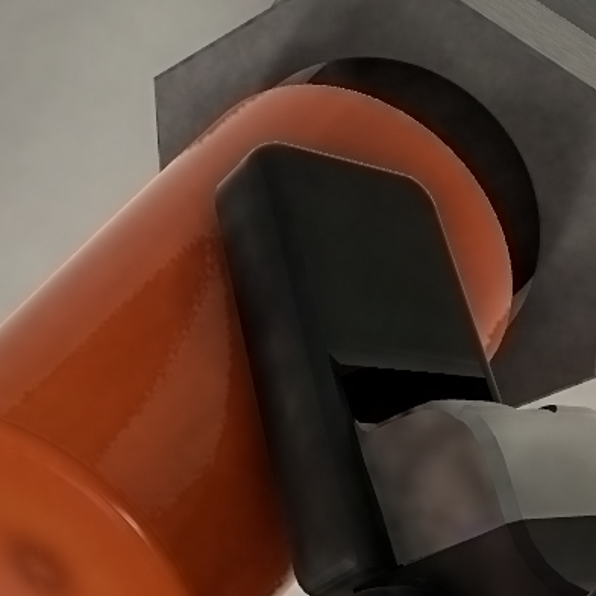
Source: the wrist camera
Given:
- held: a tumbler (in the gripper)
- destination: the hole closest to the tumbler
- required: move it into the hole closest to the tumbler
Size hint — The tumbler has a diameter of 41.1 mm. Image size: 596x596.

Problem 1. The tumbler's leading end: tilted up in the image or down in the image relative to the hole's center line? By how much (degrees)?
up, 11°
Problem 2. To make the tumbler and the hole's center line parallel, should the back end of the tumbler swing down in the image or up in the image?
up
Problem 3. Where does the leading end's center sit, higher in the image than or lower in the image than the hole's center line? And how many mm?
0 mm
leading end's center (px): (342, 255)
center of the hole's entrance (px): (372, 226)
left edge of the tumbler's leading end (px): (191, 229)
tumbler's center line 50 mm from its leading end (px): (54, 552)
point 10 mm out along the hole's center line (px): (347, 250)
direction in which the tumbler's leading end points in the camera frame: [0.41, -0.48, 0.78]
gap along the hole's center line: 12 mm
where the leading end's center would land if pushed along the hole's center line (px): (372, 226)
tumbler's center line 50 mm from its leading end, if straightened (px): (123, 465)
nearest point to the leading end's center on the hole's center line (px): (341, 256)
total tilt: 14°
